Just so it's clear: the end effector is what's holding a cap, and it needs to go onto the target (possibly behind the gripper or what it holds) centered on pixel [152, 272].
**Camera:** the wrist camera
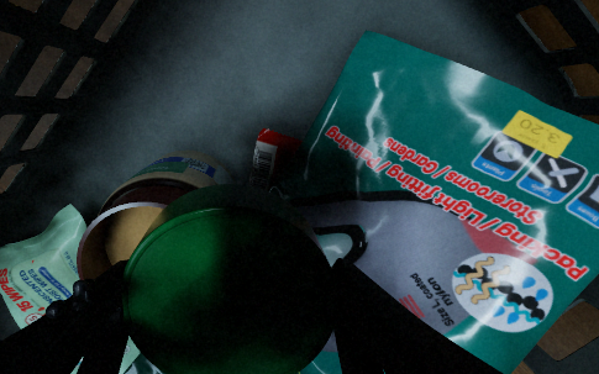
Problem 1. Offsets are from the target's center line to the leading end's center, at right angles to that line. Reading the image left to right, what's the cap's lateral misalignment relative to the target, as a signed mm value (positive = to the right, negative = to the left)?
+28.2 mm
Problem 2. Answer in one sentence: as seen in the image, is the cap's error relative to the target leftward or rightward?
Its error is rightward.
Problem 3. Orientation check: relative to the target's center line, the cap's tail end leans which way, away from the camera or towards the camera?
towards
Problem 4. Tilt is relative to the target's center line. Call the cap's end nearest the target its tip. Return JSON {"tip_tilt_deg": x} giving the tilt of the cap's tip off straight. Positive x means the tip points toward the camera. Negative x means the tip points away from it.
{"tip_tilt_deg": -1.7}
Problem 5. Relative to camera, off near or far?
Near
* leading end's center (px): (230, 270)
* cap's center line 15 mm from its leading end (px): (228, 297)
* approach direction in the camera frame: [0.03, -0.29, 0.95]
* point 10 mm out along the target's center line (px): (143, 289)
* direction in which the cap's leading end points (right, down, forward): [0.02, -0.27, 0.96]
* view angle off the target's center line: 38.8°
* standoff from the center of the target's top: 3.2 mm
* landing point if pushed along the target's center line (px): (231, 265)
